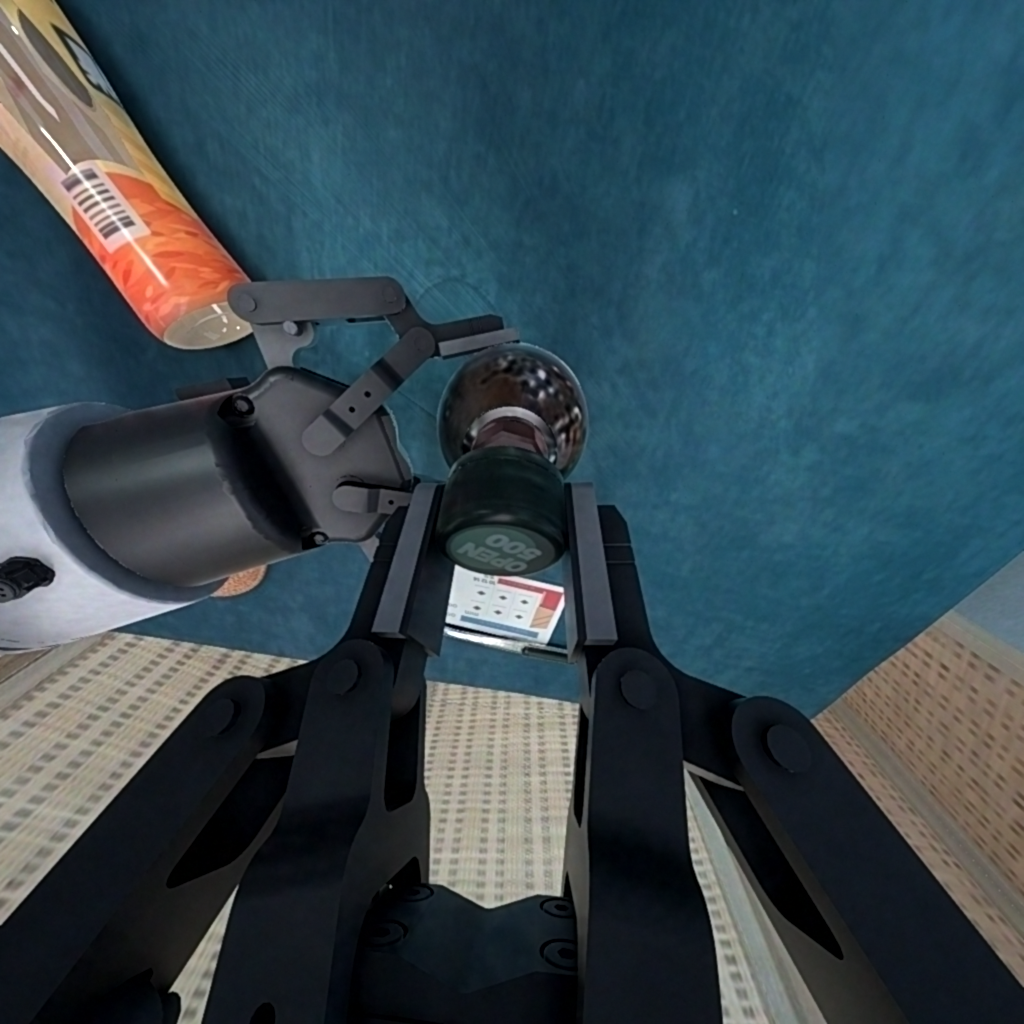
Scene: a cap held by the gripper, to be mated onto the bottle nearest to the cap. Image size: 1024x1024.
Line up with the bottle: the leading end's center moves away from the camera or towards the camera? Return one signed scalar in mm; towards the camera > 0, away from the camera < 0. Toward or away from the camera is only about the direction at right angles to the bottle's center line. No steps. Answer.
0
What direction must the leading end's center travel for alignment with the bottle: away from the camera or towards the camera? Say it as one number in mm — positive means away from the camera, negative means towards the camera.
0
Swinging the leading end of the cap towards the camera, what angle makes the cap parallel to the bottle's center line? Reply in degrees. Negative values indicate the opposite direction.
-27.0
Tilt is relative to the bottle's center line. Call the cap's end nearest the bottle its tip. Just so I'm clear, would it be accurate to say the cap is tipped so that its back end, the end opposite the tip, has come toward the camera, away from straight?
No
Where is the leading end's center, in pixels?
(505, 487)
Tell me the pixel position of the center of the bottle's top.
(508, 474)
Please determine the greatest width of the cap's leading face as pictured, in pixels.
116 px
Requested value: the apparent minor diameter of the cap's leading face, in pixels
75 px
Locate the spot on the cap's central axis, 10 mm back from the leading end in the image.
(503, 519)
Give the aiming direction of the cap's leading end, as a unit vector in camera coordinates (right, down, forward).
[0.05, -0.82, 0.57]
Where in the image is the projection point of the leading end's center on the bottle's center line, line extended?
(506, 488)
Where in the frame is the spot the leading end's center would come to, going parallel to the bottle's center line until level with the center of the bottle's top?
(507, 473)
